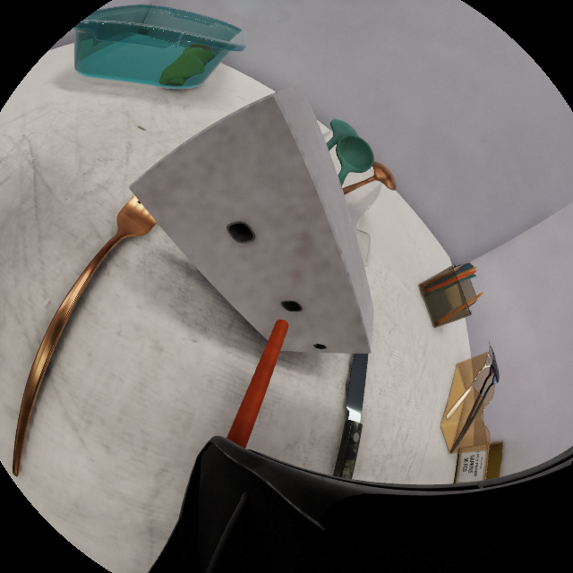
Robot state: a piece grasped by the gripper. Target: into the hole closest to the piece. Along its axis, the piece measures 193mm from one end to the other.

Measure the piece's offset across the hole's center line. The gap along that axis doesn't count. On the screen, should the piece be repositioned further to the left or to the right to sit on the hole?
It should be repositioned further to the right.
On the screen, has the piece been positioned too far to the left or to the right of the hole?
It has been positioned too far to the left.
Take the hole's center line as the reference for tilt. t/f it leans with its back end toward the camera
true
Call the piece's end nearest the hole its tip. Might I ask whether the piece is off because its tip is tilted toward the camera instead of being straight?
No
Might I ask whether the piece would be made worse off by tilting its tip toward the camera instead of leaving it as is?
No
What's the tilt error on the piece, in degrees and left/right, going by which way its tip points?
4.6° right
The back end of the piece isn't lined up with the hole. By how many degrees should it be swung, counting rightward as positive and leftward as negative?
+4.6°
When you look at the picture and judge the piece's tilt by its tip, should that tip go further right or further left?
The tip should go further left.
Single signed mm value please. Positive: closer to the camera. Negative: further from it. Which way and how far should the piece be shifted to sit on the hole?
-3
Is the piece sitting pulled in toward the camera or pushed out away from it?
Pulled in toward the camera, 3 mm.
